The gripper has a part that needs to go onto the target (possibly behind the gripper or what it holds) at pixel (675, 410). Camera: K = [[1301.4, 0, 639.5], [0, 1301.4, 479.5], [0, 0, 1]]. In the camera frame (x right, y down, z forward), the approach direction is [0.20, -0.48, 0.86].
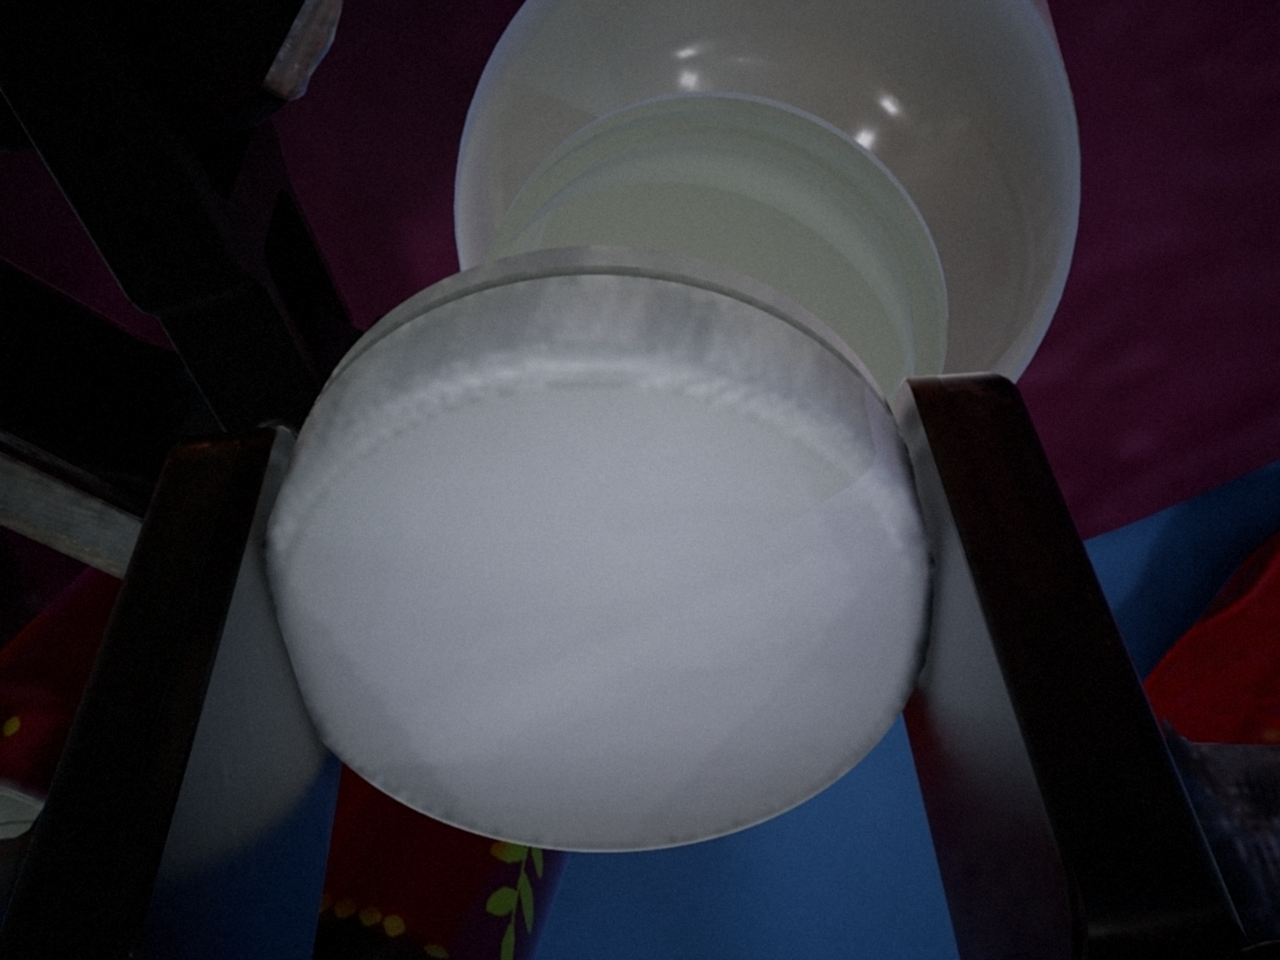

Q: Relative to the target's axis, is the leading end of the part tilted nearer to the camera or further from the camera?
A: nearer
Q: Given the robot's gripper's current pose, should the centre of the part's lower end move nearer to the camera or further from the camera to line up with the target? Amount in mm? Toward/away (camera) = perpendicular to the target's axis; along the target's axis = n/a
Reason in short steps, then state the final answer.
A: Leading end at [604, 521], target at [675, 410]
Gap along the axis ≈ 16.8 mm
Pushed straight on, it lands at [653, 408]
Its miss has a component of 7.3 px further from the camera
Scale that way ≈ 11.71 px/mm
Offset = 7.3 / 11.71 = 0.6 mm
=> 0.6 mm nearer
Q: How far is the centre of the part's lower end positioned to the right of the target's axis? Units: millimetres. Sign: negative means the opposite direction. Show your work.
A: Leading end at [604, 521], target at [675, 410]
Gap along the axis ≈ 16.8 mm
Pushed straight on, it lands at [653, 408]
Its miss has a component of 21.7 px to the left
Scale that way ≈ 13.22 px/mm
Offset = 21.7 / 13.22 = 1.6 mm
=> -1.6
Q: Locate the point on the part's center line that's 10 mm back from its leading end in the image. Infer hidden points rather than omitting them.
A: [599, 626]
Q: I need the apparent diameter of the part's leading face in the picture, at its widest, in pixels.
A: 615
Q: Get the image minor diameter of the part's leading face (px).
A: 485
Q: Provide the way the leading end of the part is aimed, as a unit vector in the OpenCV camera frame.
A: [0.00, -0.59, 0.81]
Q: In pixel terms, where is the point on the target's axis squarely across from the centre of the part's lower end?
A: [630, 523]
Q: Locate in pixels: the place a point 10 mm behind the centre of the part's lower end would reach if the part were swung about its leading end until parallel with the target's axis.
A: [566, 607]
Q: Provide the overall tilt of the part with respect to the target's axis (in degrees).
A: 13
